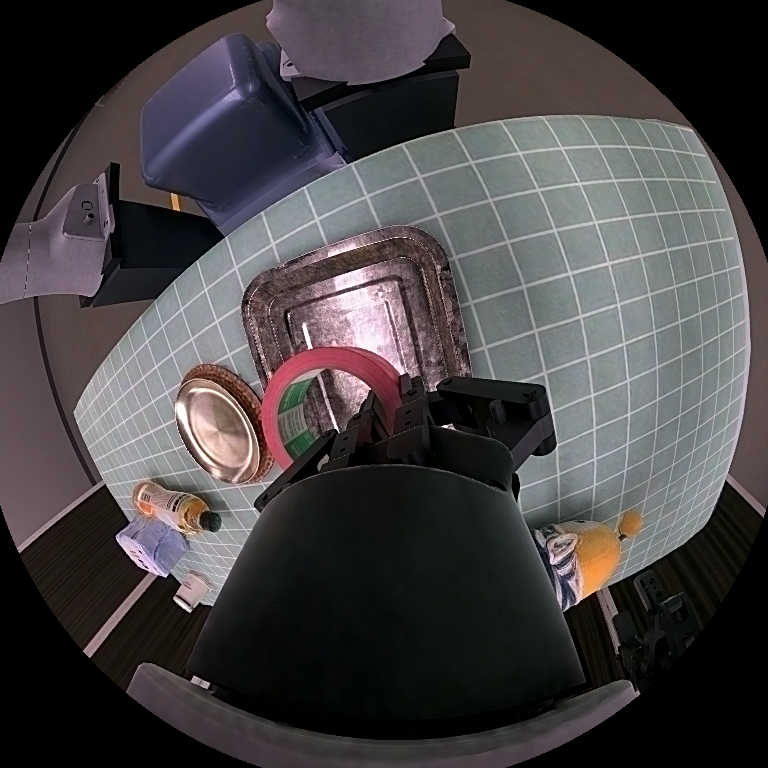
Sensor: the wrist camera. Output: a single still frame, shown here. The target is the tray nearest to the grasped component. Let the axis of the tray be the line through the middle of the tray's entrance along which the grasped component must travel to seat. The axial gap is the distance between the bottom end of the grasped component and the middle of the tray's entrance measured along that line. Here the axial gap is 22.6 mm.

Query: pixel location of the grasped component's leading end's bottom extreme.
[348, 472]

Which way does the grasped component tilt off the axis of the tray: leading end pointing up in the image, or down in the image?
down

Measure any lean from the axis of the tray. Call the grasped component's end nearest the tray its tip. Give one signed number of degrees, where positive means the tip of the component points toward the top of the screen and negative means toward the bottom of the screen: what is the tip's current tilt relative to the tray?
-9

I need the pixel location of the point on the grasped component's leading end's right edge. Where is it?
[414, 416]

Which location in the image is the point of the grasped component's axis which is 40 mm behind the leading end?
[330, 427]

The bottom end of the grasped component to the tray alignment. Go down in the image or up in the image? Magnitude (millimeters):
up, 4.7 mm

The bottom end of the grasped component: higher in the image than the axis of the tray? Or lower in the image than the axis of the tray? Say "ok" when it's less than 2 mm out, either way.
lower

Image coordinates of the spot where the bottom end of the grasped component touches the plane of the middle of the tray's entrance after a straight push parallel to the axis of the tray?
[355, 402]

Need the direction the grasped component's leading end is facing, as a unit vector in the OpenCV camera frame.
[0.15, -0.14, 0.98]

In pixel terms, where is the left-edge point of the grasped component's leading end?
[289, 408]

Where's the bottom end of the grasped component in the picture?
[347, 412]

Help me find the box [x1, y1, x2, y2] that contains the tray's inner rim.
[243, 230, 477, 508]

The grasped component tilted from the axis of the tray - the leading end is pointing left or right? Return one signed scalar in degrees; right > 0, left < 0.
0

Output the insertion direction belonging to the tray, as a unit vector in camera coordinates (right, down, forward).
[0.15, -0.30, 0.94]

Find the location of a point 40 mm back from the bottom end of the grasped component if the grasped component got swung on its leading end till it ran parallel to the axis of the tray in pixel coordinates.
[331, 436]

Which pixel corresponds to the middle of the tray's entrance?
[361, 397]
